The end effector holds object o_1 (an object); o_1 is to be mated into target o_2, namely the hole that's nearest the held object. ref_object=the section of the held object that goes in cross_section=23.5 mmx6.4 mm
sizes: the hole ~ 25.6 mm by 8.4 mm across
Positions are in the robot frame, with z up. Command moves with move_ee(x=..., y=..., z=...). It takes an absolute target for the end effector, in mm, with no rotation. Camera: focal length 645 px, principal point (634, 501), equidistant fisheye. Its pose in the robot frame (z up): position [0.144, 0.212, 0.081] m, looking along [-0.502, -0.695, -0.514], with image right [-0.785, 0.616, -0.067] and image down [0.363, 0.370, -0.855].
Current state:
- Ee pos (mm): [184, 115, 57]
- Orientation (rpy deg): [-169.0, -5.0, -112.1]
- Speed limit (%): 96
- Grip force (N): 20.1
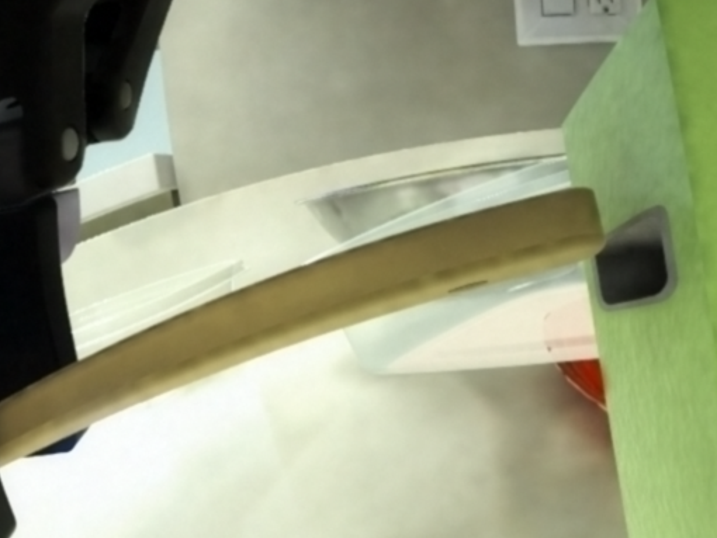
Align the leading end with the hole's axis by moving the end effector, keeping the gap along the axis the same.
move_ee(x=183, y=112, z=51)

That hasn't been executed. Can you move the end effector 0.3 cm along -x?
move_ee(x=181, y=115, z=57)
